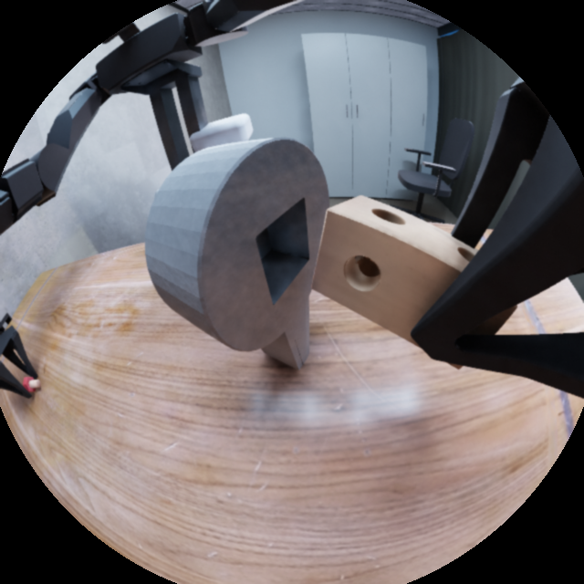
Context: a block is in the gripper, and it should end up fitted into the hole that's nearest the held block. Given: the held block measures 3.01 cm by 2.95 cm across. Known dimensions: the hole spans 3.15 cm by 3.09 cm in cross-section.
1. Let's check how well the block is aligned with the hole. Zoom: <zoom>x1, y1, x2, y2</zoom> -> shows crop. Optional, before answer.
<zoom>170, 40, 510, 380</zoom>
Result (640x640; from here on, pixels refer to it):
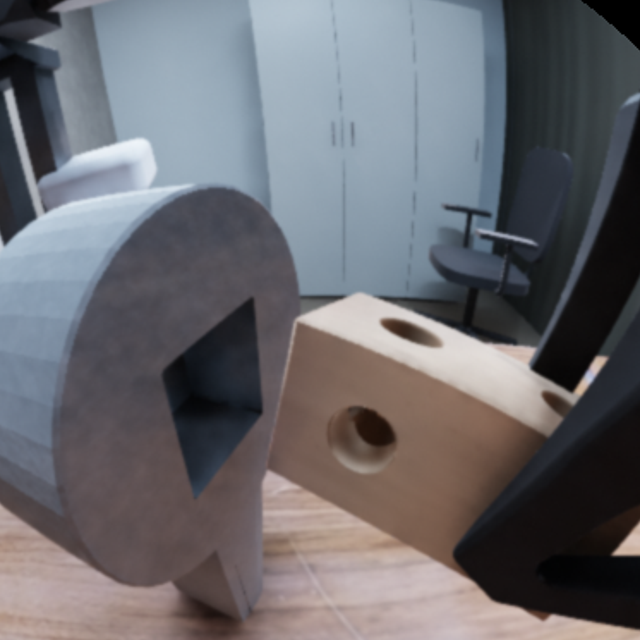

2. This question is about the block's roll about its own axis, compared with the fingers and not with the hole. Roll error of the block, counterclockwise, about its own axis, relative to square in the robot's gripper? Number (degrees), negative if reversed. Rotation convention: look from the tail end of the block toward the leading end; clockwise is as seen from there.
-13

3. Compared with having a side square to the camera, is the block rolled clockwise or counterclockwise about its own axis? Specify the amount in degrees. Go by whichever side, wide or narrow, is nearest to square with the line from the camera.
27° counterclockwise

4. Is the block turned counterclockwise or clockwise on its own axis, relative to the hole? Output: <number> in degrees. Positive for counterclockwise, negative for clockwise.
-11

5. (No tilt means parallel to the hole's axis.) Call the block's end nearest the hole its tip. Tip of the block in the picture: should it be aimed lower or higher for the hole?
lower

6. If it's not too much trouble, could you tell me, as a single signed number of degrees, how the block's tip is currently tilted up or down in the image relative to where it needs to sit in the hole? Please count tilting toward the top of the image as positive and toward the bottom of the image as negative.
+9°

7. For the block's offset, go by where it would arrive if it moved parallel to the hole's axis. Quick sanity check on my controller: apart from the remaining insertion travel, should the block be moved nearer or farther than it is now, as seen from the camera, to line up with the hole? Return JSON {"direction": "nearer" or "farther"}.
{"direction": "nearer"}

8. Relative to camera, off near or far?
Far
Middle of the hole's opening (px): (224, 396)
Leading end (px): (314, 374)
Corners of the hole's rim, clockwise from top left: (160, 371), (253, 295), (263, 413), (195, 500)
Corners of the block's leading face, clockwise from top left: (293, 316), (357, 290), (326, 409), (263, 469)
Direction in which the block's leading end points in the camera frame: [-0.81, -0.45, 0.38]
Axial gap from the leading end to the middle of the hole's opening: 16 mm
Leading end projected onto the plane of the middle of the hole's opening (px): (242, 357)
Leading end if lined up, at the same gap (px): (297, 416)
